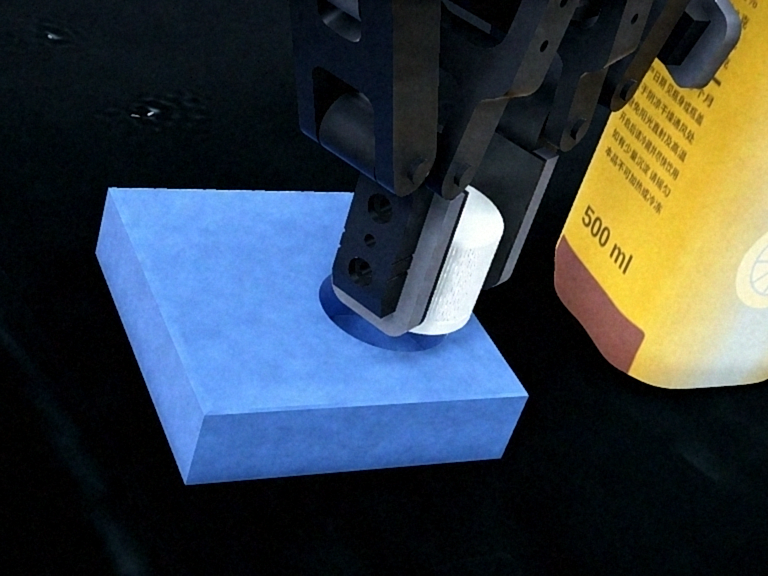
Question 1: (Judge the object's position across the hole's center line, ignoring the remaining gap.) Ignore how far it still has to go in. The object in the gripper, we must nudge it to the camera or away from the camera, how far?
Away from the camera, 4 mm.
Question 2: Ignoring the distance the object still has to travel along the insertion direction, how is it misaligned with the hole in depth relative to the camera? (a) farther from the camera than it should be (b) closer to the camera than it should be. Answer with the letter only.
b
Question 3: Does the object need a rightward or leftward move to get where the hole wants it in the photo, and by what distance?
Leftward, 5 mm
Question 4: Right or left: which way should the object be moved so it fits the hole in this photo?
left
